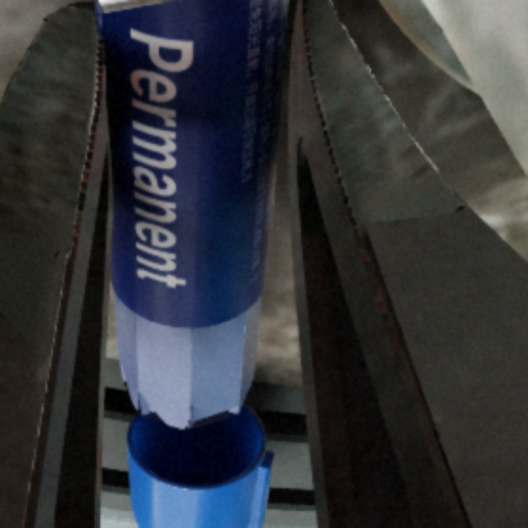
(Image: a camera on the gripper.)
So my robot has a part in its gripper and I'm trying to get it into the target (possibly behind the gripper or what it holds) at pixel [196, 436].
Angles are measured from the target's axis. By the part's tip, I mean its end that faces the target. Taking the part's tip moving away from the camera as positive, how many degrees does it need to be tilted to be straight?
-3°
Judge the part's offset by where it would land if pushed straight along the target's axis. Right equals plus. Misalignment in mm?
-1.6 mm
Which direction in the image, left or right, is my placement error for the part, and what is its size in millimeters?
Left, 1.6 mm
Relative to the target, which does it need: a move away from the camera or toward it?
toward
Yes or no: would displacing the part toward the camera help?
Yes
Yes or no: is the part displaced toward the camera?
No
